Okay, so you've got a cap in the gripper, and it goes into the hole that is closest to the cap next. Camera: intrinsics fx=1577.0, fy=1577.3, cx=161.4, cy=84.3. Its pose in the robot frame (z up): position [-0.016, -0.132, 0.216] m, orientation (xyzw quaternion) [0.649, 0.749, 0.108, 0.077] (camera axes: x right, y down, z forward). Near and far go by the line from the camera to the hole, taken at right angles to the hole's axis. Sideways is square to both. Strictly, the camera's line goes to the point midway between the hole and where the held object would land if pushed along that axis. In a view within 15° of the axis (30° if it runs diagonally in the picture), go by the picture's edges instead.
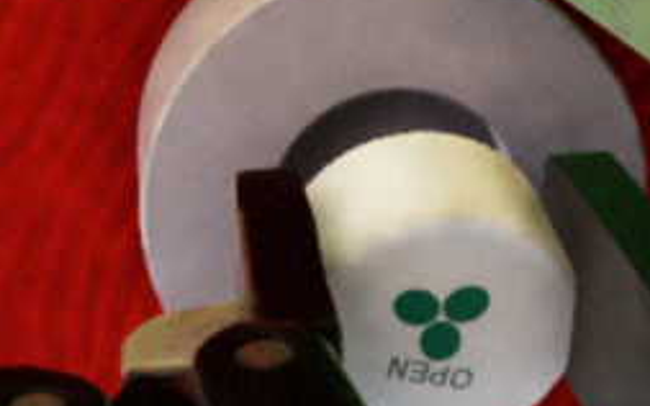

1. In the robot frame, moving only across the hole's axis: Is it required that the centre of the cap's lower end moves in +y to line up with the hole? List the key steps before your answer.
Move right ≈ 0.1 mm, along [-0.58, 0.82, 0.00]
Move away from the camera ≈ 2.2 mm, along [0.82, 0.58, 0.00]
y: 0.1 × 0.82 + 2.2 × 0.58 = 1.4 mm
Final answer: yes

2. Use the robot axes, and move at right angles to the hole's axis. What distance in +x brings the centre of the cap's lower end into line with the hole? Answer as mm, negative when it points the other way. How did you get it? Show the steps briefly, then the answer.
Move right ≈ 0.1 mm, along [-0.58, 0.82, 0.00]
Move away from the camera ≈ 2.2 mm, along [0.82, 0.58, 0.00]
x: 0.1 × -0.58 + 2.2 × 0.82 = 1.7 mm
Final answer: 1.7

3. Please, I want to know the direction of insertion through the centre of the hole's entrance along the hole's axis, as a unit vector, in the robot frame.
[0.00, 0.00, -1.00]

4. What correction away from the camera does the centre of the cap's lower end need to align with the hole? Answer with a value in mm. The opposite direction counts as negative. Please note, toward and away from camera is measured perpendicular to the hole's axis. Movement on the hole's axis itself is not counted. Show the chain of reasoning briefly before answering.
Leading end at (411, 245), hole at (394, 209)
Gap along the axis ≈ 17.2 mm
Pushed straight in, it lands at (386, 195)
Its miss has a component of 16.6 px toward the camera
Scale that way ≈ 7.61 px/mm
Offset = 16.6 / 7.61 = 2.2 mm
Final answer: 2.2

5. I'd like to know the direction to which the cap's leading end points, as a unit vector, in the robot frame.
[-0.18, -0.04, -0.98]

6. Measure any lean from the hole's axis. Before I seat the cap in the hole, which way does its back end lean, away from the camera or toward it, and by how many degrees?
Away from the camera, by 10 degrees.

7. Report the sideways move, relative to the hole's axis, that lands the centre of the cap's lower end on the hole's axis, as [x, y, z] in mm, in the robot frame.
[1.7, 1.4, 0.0]

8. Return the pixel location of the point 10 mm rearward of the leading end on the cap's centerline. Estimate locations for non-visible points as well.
(427, 294)

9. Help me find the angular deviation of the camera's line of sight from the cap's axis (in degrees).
34

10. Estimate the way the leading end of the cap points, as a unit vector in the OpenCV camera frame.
[-0.04, -0.44, 0.90]

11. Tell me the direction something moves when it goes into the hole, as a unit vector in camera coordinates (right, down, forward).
[-0.02, -0.26, 0.97]
